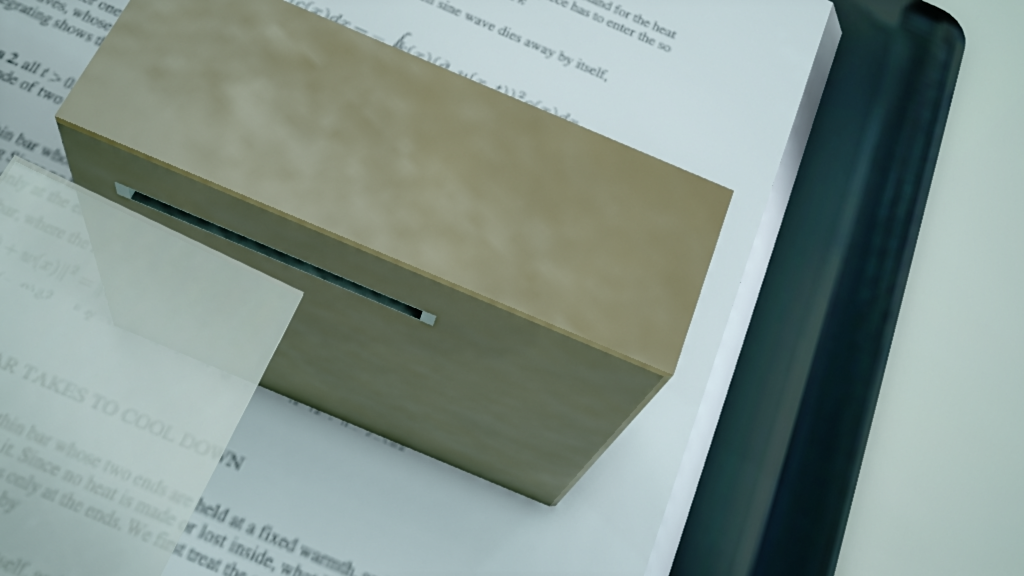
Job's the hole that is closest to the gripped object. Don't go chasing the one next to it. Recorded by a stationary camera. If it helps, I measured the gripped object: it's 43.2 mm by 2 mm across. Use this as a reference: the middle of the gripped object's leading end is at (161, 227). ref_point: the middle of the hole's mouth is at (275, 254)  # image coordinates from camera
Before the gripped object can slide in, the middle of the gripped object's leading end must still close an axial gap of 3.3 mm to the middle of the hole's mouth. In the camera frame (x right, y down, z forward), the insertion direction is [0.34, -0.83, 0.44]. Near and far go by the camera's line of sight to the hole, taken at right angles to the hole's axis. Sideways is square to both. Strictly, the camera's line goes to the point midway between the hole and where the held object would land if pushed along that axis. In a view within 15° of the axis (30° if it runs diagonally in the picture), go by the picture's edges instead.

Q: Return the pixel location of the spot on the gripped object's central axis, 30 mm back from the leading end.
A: (50, 415)

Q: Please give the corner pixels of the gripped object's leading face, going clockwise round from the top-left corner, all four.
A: (14, 155), (303, 292), (301, 297), (15, 161)

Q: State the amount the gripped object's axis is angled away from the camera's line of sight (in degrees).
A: 68°

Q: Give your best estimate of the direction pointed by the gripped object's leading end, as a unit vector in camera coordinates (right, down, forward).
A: [0.34, -0.83, 0.45]

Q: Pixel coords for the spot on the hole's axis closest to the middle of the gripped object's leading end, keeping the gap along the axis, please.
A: (265, 273)

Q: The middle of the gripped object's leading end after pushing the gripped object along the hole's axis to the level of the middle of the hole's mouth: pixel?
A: (172, 208)

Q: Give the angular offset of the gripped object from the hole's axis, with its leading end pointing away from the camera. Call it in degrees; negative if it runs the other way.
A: 0

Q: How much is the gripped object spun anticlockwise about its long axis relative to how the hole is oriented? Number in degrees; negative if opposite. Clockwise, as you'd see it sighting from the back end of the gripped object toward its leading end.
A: -6

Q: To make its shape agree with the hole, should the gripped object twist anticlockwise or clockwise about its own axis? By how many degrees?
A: Anticlockwise, 6°

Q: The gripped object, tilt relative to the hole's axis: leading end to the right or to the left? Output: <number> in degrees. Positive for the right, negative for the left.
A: 0

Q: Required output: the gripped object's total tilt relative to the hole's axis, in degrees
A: 1°
